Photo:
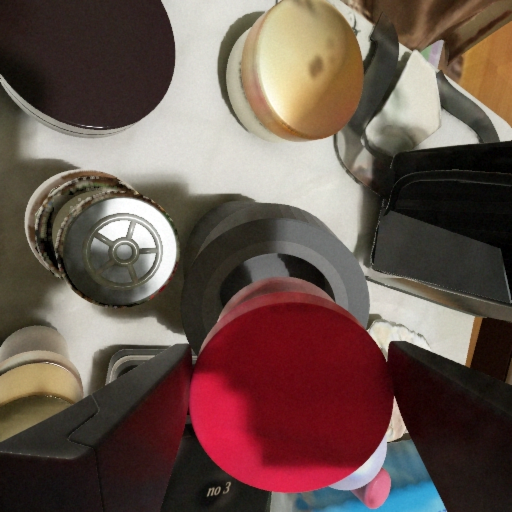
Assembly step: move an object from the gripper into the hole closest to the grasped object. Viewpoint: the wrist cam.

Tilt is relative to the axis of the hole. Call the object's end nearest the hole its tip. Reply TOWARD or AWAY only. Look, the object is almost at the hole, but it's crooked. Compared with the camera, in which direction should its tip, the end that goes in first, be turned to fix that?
TOWARD

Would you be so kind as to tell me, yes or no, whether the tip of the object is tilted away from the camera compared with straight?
Yes

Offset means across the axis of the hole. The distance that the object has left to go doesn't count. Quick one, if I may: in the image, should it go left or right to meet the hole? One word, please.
left

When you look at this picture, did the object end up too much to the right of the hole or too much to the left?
right

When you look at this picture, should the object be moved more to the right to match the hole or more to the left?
left
